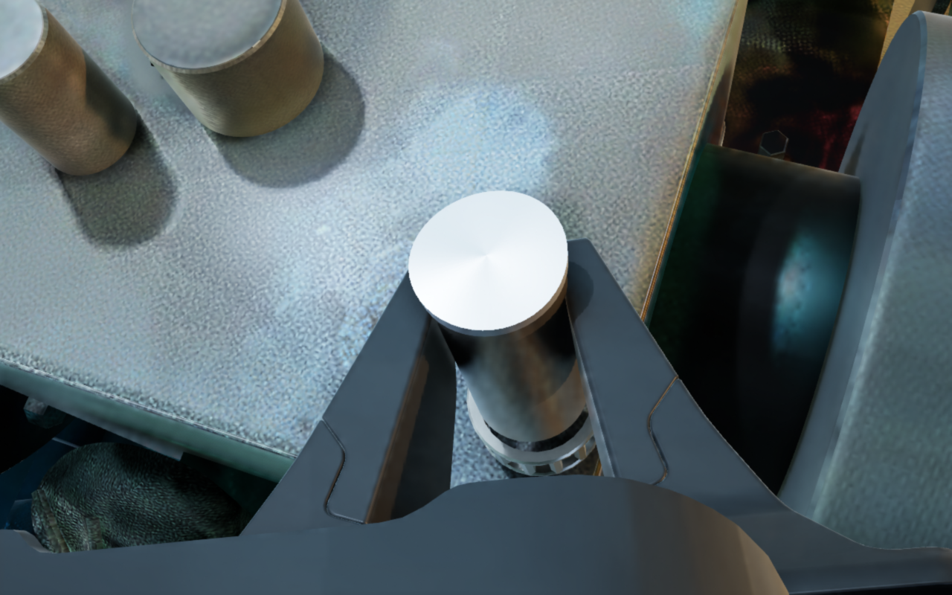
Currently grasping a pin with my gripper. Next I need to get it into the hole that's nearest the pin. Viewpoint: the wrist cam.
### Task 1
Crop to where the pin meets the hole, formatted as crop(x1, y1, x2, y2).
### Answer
crop(340, 180, 710, 550)
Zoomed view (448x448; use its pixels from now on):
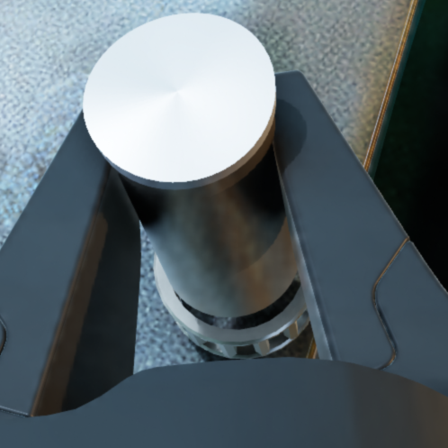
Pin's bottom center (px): (232, 253)
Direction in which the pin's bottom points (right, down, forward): [0.18, 0.47, 0.87]
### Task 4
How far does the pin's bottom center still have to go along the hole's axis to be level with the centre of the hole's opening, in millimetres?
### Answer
Hard to tell from nearly end-on: about 0 to 14 mm. A side view would help.
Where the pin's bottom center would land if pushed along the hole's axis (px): (235, 263)
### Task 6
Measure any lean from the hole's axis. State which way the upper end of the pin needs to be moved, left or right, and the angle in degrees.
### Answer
Right, 3 degrees
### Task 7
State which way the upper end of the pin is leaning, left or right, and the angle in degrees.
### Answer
Left, 3 degrees
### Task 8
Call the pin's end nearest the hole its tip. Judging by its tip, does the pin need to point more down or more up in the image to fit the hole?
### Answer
up
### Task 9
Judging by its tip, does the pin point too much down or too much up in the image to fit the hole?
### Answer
down
